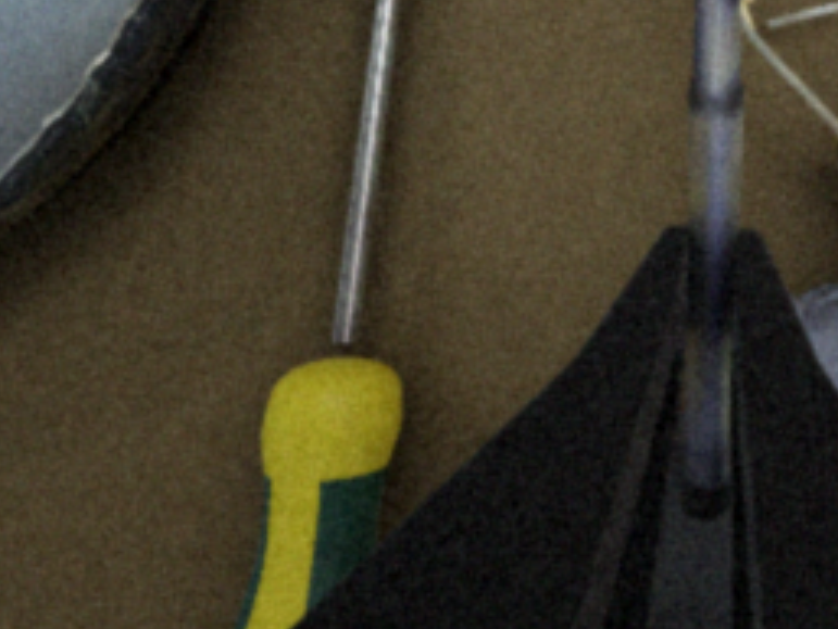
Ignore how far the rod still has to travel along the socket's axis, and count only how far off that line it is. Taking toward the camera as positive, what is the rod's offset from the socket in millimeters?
-3 mm

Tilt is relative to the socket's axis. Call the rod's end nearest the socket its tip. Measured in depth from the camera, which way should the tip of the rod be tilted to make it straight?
Toward the camera

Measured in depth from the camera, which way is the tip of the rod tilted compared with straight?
Away from the camera

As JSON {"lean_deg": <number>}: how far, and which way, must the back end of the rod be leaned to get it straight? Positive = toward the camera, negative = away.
{"lean_deg": -2}

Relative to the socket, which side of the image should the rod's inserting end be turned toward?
Right

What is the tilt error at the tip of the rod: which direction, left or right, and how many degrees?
Left, 6°
